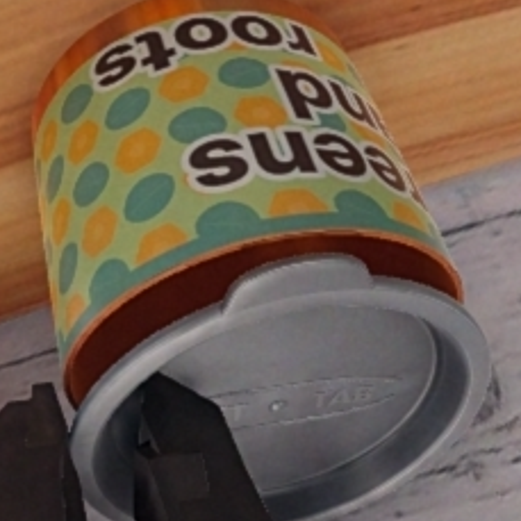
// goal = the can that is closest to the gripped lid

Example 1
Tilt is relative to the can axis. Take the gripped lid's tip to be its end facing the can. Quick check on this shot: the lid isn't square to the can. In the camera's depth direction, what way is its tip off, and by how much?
Away from the camera, 9.4°
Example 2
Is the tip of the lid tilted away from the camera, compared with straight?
Yes
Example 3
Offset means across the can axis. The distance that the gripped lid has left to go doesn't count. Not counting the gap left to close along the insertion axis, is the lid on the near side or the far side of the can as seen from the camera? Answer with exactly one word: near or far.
far
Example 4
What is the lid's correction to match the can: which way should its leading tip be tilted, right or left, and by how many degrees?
Right, 2.2 degrees
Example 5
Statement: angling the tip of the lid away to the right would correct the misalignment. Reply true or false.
true
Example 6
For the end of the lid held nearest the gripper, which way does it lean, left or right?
right
